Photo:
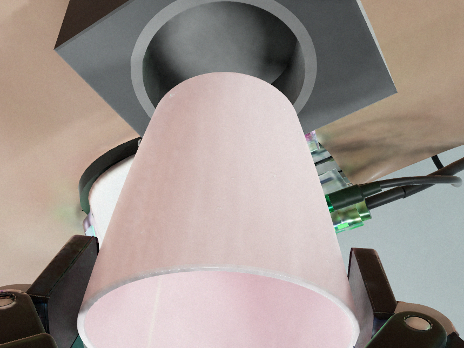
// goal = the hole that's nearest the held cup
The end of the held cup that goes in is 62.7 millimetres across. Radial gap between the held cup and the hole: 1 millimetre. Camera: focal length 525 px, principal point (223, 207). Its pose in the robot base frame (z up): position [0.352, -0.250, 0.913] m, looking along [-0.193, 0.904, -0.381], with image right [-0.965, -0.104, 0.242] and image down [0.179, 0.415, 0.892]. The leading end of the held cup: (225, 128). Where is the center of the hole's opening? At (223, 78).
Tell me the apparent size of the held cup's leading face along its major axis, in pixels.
144
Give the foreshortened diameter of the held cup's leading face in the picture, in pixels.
106
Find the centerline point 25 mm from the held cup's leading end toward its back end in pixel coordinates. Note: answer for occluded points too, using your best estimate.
(223, 178)
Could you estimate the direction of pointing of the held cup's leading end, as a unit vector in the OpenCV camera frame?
[0.03, -0.78, 0.62]
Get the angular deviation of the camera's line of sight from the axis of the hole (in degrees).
36
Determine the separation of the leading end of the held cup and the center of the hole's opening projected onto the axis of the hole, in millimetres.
25
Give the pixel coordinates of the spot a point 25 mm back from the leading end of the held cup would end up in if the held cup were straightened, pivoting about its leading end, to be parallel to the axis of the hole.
(227, 177)
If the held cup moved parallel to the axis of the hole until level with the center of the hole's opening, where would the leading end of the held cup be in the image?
(223, 87)
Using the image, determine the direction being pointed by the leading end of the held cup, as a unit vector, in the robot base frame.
[-0.29, 0.24, -0.93]
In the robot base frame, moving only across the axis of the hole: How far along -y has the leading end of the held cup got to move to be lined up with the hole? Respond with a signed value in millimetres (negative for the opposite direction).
4
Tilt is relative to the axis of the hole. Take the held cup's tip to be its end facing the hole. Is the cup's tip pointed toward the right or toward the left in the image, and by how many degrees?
Toward the right, 3°
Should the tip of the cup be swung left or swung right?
It should be swung left.
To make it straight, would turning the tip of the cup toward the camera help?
No
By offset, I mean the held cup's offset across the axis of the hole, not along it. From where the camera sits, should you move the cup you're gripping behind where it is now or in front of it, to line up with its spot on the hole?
In front
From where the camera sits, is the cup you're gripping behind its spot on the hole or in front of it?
Behind
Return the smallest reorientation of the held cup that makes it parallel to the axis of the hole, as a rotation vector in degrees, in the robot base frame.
[2, -3, -1]
